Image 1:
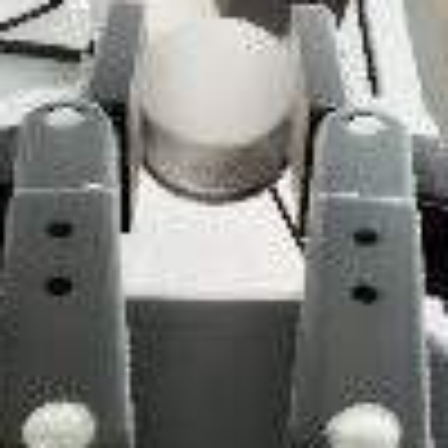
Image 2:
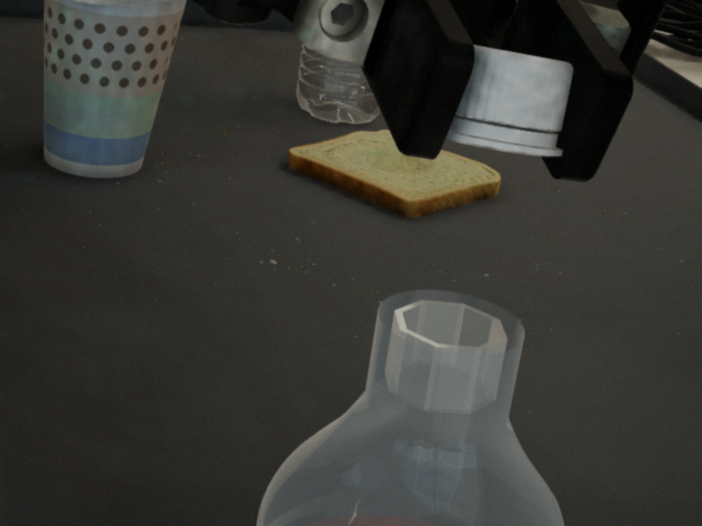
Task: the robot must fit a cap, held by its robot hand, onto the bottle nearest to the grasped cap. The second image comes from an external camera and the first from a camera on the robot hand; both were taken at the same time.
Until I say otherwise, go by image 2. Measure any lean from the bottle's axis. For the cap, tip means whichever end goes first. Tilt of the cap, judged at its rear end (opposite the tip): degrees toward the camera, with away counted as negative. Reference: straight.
-13.7°
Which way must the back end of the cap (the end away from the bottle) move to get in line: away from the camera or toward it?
Toward it
